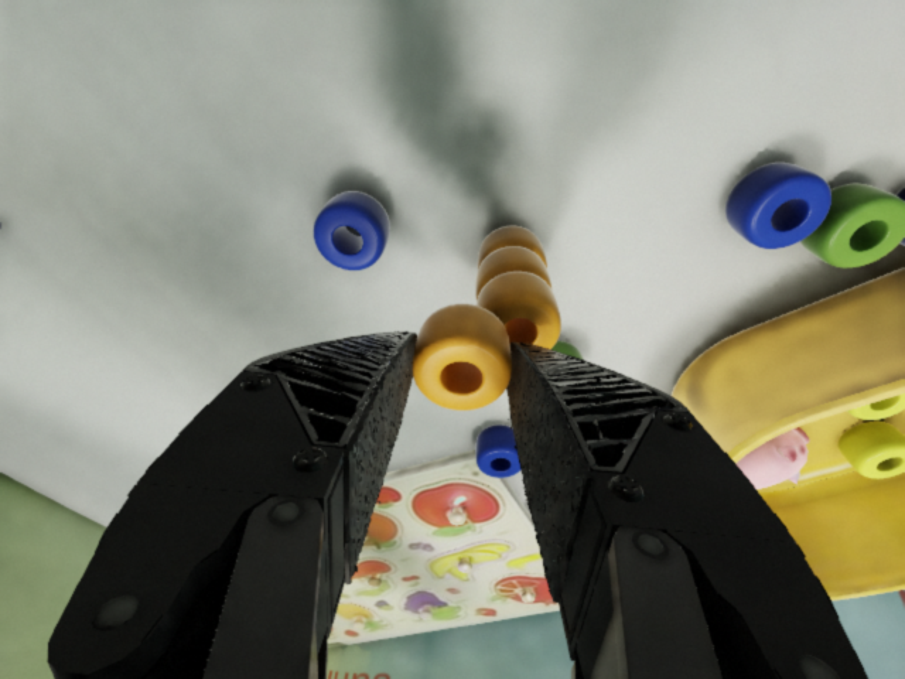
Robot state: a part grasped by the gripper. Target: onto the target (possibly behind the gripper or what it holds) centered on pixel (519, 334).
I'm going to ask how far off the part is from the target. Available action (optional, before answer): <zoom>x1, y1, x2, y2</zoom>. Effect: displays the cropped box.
<zoom>310, 220, 660, 570</zoom>
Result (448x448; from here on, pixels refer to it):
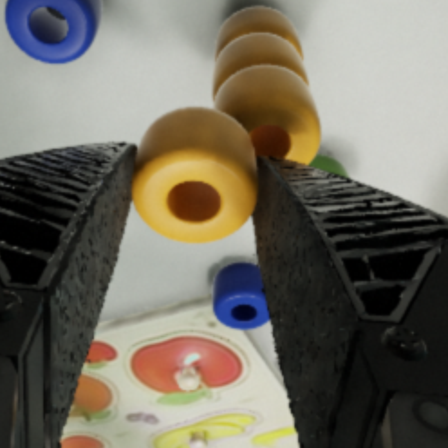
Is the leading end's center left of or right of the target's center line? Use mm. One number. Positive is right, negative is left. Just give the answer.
-18
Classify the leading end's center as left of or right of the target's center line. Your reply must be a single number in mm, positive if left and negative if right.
18
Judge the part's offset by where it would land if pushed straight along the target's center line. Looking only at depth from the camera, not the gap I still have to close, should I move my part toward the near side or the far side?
Toward the far side.
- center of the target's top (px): (267, 145)
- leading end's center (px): (196, 150)
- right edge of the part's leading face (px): (251, 147)
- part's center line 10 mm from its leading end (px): (194, 176)
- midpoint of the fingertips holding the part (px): (194, 166)
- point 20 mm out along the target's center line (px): (275, 198)
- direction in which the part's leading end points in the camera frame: [0.05, -0.59, 0.81]
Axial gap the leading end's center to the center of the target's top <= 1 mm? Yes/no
no
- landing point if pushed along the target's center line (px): (196, 136)
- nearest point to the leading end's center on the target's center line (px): (269, 159)
